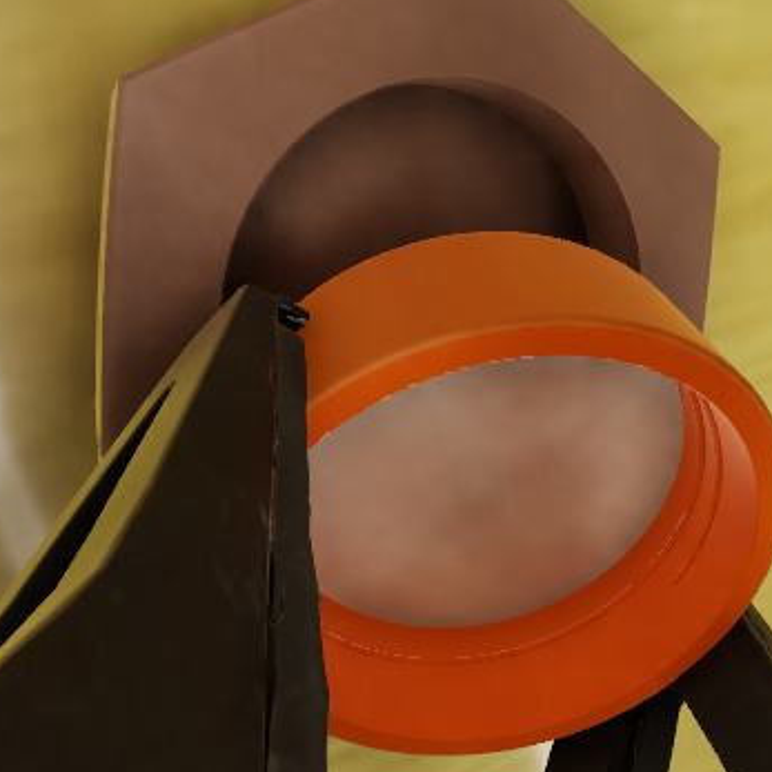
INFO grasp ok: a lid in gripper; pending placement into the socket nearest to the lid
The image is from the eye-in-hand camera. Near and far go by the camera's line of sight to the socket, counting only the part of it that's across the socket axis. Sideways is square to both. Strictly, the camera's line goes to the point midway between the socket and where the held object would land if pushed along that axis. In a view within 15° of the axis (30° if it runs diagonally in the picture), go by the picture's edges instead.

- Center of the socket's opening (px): (454, 311)
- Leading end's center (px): (472, 459)
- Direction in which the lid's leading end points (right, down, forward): [-0.16, -0.29, 0.94]
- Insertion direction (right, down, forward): [-0.41, -0.03, 0.91]
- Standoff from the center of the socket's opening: 11 mm
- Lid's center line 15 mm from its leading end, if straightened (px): (549, 516)
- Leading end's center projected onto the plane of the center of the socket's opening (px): (430, 428)
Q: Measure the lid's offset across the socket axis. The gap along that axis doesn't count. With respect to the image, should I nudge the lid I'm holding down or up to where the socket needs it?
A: up
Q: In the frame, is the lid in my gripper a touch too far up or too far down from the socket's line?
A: down
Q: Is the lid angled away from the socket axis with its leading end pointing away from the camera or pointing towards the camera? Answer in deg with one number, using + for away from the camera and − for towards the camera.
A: +4
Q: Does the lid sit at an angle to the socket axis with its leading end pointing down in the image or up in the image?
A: Up
